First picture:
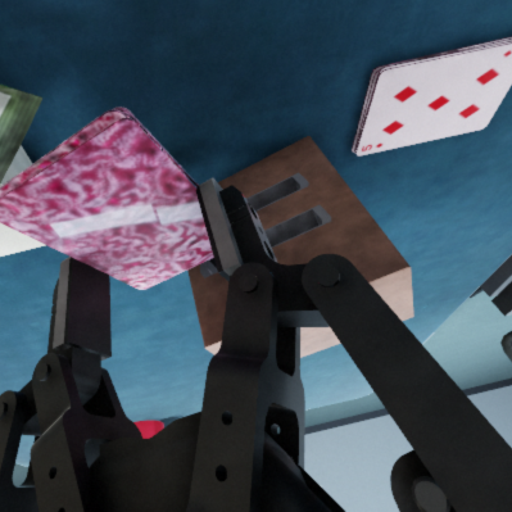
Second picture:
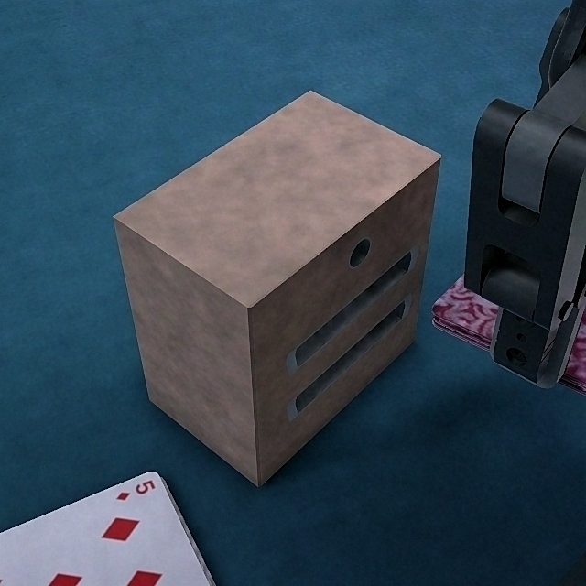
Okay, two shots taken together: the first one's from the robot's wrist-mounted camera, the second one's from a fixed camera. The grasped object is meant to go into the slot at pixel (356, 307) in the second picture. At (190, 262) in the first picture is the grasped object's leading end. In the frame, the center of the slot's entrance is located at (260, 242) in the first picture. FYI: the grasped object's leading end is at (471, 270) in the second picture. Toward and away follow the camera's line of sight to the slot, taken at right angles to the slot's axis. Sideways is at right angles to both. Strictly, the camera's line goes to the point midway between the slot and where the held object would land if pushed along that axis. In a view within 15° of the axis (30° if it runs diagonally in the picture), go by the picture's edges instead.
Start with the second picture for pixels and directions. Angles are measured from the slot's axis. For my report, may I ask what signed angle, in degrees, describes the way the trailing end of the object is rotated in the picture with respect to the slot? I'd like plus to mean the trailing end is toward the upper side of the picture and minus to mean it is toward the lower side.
+7°
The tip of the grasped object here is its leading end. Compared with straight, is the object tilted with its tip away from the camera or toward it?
It's tilted with its tip away from the camera.
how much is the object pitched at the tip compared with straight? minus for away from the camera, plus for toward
-3°
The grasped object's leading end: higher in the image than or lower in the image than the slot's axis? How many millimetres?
31 mm higher
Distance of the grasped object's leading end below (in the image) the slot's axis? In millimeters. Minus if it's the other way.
-31
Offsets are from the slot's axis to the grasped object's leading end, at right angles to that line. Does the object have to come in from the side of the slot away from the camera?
Yes
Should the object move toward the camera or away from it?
toward
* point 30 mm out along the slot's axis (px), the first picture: (240, 210)
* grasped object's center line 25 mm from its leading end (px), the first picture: (162, 242)
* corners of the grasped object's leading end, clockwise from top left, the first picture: (142, 280), (240, 232), (244, 242), (144, 290)
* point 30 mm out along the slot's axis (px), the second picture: (426, 351)
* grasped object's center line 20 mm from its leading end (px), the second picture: (524, 292)
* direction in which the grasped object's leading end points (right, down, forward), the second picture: [-0.78, -0.37, 0.51]
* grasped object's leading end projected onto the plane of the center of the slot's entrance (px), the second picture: (413, 237)
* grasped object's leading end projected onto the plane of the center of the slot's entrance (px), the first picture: (212, 284)
